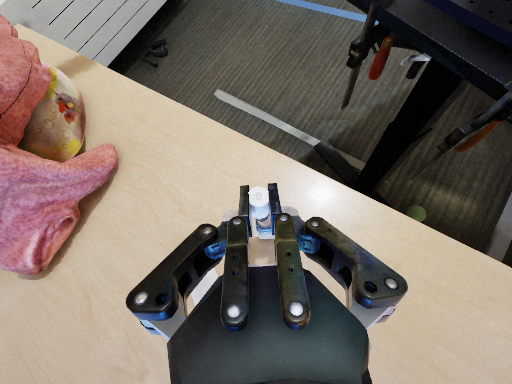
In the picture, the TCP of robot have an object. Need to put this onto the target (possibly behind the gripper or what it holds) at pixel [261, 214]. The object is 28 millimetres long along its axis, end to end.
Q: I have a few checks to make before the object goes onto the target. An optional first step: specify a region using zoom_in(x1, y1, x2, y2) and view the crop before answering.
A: zoom_in(200, 170, 300, 270)
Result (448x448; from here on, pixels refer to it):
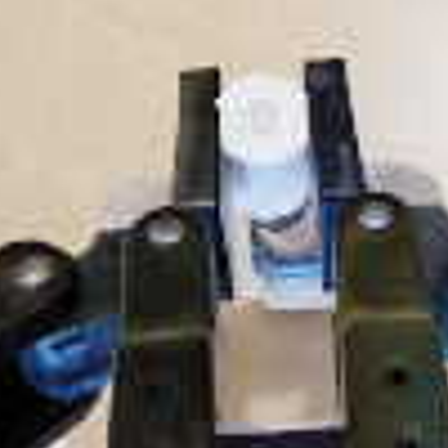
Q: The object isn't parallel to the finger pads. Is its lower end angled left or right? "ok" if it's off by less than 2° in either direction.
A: ok
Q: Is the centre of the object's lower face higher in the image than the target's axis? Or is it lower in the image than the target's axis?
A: higher
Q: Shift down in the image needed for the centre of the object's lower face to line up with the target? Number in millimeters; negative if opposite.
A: 3.7
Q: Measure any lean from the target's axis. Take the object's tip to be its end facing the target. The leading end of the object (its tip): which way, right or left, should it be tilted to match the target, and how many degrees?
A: Right, 8°
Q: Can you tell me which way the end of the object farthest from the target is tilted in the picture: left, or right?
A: Right
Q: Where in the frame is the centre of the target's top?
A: [275, 198]
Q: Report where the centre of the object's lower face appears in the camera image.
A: [267, 173]
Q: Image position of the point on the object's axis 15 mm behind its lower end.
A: [265, 145]
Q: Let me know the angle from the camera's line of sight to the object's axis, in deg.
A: 20
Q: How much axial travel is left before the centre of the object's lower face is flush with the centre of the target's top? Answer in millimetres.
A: Hard to tell from this far: probably 0 to 13 mm. A closer look would help.
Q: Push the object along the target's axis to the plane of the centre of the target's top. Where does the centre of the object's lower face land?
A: [272, 180]
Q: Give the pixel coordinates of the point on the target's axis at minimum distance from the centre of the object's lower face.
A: [271, 192]
